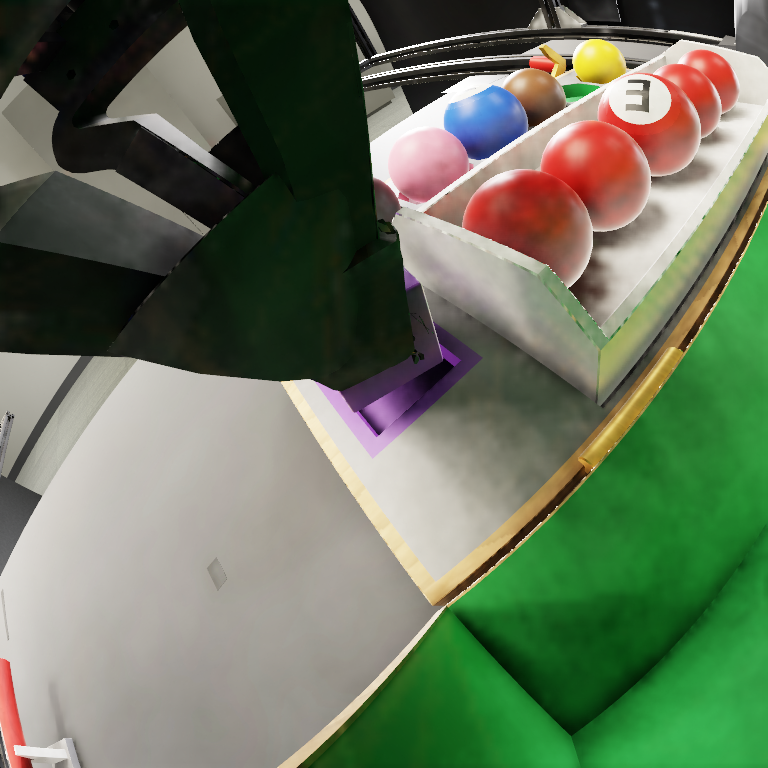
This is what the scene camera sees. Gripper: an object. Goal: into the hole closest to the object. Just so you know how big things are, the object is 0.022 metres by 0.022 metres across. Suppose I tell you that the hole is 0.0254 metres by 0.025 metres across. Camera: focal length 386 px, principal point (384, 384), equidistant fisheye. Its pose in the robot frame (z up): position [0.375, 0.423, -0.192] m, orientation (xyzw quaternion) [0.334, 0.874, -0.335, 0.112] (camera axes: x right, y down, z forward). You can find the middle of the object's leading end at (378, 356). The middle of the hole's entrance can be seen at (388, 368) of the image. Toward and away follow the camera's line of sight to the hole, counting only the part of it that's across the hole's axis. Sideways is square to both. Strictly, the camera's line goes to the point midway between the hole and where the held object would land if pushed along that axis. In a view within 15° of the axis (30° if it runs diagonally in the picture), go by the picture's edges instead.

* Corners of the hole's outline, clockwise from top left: (327, 374), (399, 312), (461, 362), (375, 438)
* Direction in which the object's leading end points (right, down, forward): [0.29, 0.57, 0.77]
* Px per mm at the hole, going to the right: 4.2
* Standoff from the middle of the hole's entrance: 5.7 mm
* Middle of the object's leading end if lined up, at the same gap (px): (378, 355)
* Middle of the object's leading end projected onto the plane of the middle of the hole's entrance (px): (388, 369)

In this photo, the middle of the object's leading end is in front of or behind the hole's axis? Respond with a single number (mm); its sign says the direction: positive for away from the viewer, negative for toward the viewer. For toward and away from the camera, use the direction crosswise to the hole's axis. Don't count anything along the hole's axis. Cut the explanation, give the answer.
-0.4

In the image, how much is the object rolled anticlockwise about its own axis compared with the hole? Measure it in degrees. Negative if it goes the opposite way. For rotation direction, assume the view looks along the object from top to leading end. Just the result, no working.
-7.3

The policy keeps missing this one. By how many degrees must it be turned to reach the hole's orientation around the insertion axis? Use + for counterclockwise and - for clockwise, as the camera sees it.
7.3°

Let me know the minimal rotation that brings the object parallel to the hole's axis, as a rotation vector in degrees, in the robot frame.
[3, 8, 0]

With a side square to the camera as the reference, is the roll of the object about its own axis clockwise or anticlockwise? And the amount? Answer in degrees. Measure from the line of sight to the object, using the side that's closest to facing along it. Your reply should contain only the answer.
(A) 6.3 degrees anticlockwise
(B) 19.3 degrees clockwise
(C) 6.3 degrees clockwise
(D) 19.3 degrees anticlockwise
A

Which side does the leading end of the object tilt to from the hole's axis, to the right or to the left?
Left

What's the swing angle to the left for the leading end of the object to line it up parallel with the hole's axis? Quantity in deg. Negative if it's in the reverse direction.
-8.1

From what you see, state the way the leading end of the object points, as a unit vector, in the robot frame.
[0.14, -0.05, -0.99]

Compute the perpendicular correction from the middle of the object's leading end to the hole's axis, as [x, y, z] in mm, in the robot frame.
[-0.1, -0.3, 0.0]
